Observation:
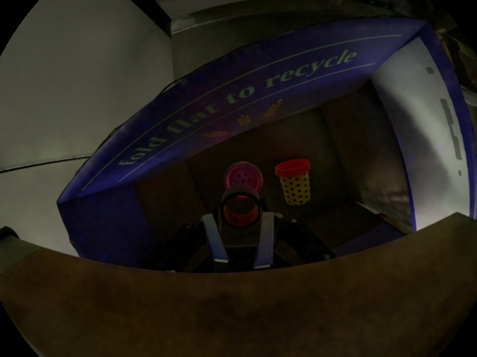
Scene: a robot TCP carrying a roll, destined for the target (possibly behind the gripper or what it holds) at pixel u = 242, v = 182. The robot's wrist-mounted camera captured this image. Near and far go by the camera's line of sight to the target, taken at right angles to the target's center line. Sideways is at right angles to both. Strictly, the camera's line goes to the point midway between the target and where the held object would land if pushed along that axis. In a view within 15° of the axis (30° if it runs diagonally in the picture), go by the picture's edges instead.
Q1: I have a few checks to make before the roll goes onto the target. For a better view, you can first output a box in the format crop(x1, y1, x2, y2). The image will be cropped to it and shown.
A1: crop(200, 140, 310, 250)
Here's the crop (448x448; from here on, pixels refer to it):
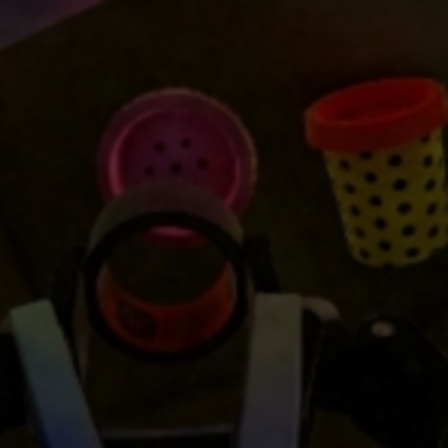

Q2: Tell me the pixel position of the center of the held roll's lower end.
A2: (167, 251)

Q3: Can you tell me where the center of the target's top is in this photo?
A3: (173, 173)

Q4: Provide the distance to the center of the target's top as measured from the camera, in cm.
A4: 23.3 cm

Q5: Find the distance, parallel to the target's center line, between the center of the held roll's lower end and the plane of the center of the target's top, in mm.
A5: Can't tell exactly when looking along the axis: roughly 10 to 34 mm. A side view would help.

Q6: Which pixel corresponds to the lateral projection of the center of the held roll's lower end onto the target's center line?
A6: (167, 184)

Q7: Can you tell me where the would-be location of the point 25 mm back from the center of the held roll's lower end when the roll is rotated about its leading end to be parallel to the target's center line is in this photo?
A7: (156, 280)

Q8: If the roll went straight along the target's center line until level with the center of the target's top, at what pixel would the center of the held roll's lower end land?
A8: (172, 236)

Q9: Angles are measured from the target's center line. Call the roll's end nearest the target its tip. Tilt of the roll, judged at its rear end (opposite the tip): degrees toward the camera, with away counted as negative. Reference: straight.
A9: -3°

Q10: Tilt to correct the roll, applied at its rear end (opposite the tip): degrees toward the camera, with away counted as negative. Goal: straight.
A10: 3°

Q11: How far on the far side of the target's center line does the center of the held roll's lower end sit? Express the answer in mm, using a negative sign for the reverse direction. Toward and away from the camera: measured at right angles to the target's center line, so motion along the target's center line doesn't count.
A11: 19.0

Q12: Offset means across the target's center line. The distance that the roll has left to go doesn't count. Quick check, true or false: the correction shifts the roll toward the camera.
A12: True

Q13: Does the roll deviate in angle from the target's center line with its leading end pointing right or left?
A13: left

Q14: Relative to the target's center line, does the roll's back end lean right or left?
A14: right
